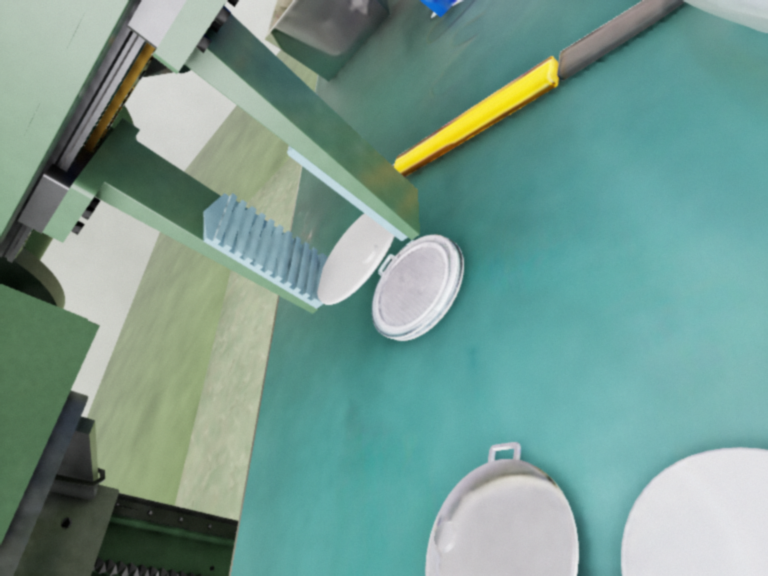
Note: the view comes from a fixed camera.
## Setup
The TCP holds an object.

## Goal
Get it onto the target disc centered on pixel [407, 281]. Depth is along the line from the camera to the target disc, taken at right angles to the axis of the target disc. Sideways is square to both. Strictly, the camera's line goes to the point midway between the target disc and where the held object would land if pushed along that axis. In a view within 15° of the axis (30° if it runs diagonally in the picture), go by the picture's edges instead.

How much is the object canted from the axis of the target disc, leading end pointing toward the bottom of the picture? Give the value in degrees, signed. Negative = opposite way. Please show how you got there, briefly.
Leading end at (360, 248)
10 mm back along its center line: (338, 232)
If it were straight, that would be at (338, 234)
The difference has a component of 1.6 px toward the top of the picture
At about 2.91 px/mm, that's 1.6 / 2.91 = 0.5 mm
Its tail end leans asin(0.5 / 10) = 3° that way, so its leading end points toward the bottom of the picture
So: 3
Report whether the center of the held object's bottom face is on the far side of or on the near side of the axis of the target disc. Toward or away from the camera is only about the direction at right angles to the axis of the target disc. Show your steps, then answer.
Leading end at (360, 248), target disc at (407, 281)
Gap along the axis ≈ 21.7 mm
Pushed straight on, it lands at (403, 276)
Its miss has a component of 6.0 px to the far side
Scale that way ≈ 1.48 px/mm
Offset = 6.0 / 1.48 = 4.1 mm
So: Far side
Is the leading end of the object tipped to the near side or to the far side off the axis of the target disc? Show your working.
If it were straight, the object would be seen about 63° from end-on
It's seen about 69° from end-on
Its tail end leans 69 - 63 = 6° to the far side, so its leading end points to the near side
So: Near side
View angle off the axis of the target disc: 56°
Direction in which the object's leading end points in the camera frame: [0.73, 0.53, 0.43]
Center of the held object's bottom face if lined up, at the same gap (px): (364, 252)
